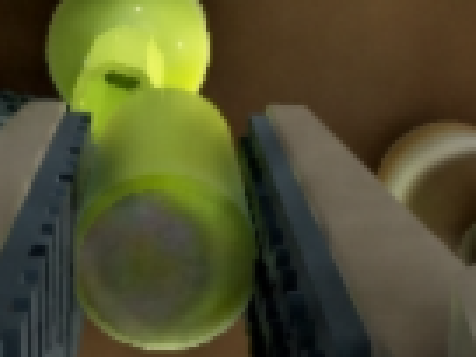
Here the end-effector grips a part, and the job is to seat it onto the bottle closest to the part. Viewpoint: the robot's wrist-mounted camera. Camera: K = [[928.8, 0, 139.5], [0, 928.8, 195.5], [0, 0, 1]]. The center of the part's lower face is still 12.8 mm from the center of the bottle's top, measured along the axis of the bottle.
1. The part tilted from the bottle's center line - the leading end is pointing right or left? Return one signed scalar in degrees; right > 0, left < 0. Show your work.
Leading end at [166, 149]
30 mm back along its center line: [164, 240]
If it were straight, that would be at [167, 235]
The difference has a component of 3.3 px left
At about 10.43 px/mm, that's 3.3 / 10.43 = 0.3 mm
Its back end leans asin(0.3 / 30) = 1° that way, so its leading end points right
Final answer: 1

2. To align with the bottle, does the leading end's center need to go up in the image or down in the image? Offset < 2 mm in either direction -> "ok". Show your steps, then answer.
Leading end at [166, 149], bottle at [115, 106]
Gap along the axis ≈ 12.8 mm
Pushed straight on, it lands at [165, 124]
Its miss has a component of 18.0 px down in the image
Scale that way ≈ 7.01 px/mm
Offset = 18.0 / 7.01 = 2.6 mm
Final answer: Up

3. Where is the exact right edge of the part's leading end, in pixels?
[232, 150]

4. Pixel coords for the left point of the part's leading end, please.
[100, 148]

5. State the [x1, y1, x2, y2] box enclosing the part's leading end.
[100, 85, 232, 210]

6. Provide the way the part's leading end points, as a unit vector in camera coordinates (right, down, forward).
[0.03, -0.34, 0.94]
